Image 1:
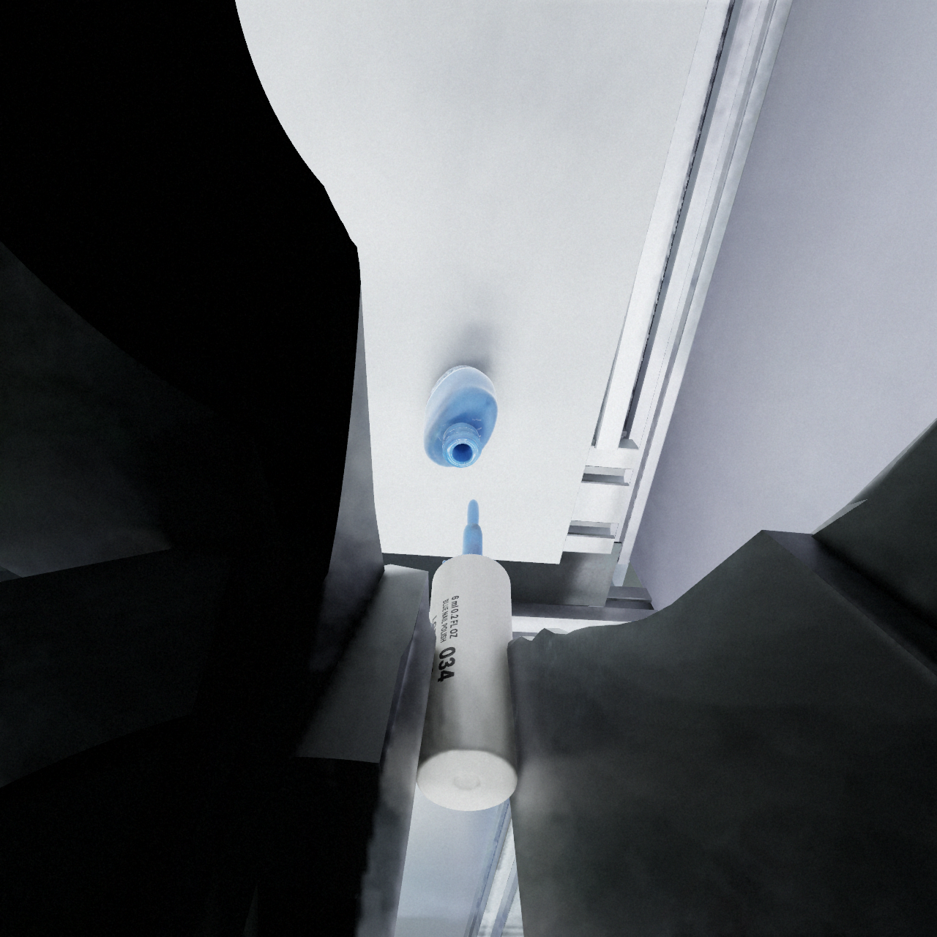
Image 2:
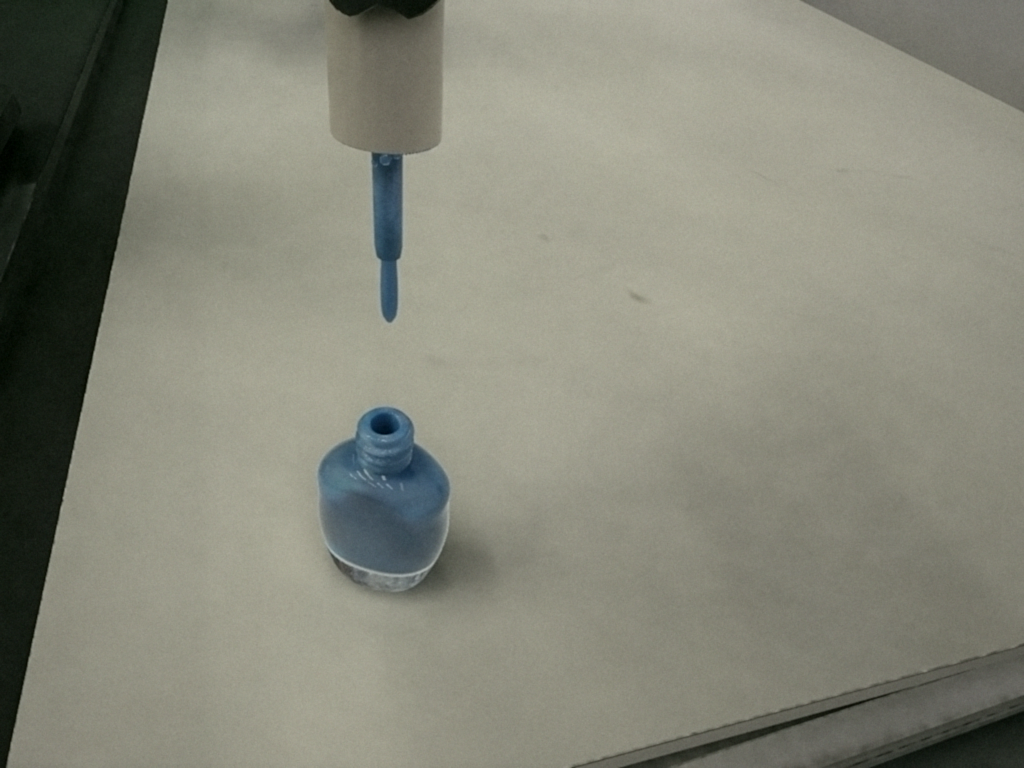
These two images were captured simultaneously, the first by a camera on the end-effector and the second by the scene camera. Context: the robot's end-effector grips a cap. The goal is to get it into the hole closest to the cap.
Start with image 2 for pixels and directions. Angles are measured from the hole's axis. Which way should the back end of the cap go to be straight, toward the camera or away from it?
Toward the camera, by 3°.

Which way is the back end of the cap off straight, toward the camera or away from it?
Away from the camera, by 3°.

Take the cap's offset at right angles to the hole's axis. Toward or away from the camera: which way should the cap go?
Away from the camera

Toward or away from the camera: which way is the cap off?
Toward the camera
